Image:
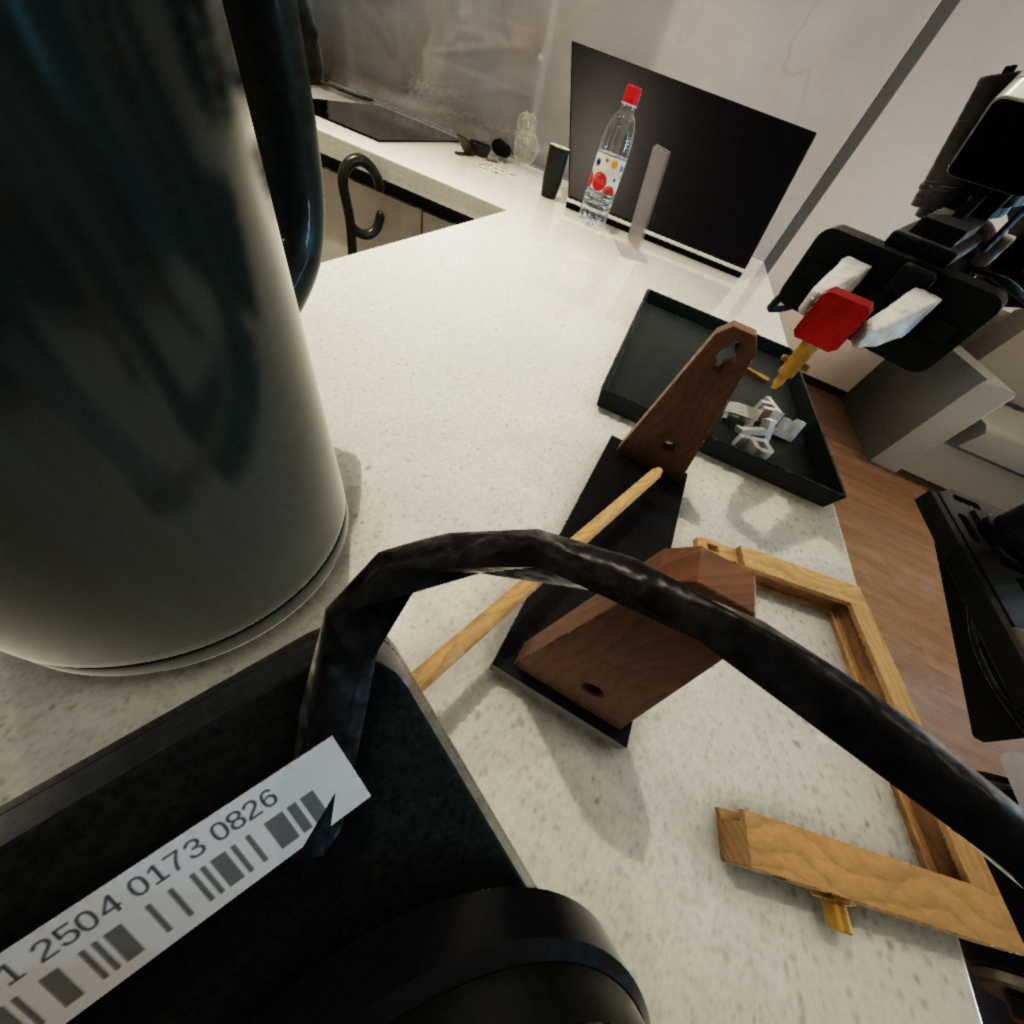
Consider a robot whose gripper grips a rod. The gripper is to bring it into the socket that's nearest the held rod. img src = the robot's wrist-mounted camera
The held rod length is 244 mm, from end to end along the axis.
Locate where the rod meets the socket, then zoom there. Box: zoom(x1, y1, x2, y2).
zoom(620, 430, 720, 530)
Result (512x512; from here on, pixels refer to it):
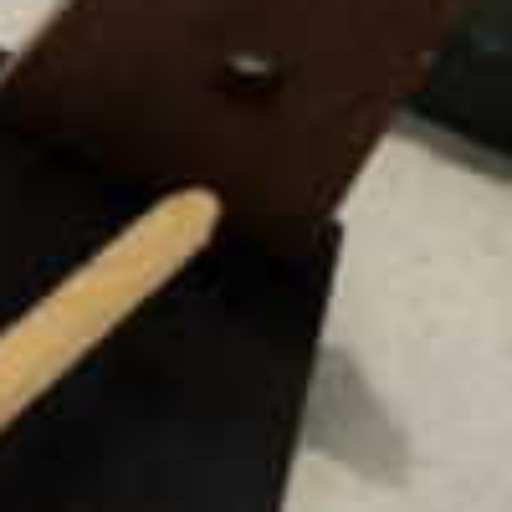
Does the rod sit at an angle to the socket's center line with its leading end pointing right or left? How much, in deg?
right, 16°
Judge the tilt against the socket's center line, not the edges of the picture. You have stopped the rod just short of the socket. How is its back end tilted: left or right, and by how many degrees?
Left, 16°
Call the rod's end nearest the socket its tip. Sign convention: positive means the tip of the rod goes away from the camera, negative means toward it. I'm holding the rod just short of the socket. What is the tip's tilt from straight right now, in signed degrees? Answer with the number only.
7
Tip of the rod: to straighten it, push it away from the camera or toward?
Toward
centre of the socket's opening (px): (245, 85)
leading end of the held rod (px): (200, 207)
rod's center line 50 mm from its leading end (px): (21, 363)
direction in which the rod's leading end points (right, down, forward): [0.68, -0.45, 0.58]
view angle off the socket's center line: 32°
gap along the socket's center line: 32.5 mm
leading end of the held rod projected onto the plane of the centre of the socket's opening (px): (239, 84)
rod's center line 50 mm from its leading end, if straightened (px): (125, 443)
